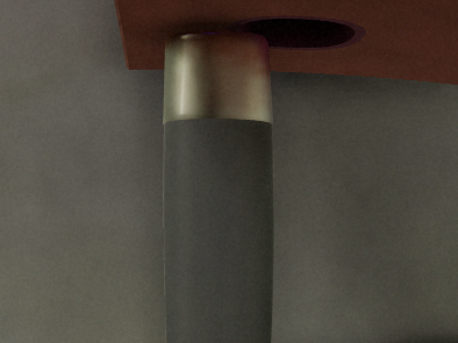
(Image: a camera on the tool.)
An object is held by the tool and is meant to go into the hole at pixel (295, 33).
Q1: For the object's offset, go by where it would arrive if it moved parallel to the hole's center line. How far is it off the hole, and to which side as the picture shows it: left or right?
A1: 10.9 mm to the left

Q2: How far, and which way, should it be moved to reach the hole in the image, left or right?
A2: 10.9 mm right

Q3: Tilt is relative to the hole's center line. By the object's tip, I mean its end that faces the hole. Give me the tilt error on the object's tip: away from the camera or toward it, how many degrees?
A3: Toward the camera, 4°

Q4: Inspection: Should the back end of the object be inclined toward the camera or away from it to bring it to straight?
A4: The back end should be inclined 4° toward the camera.

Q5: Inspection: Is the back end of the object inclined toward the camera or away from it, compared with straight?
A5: The back end is inclined 4° away from the camera.
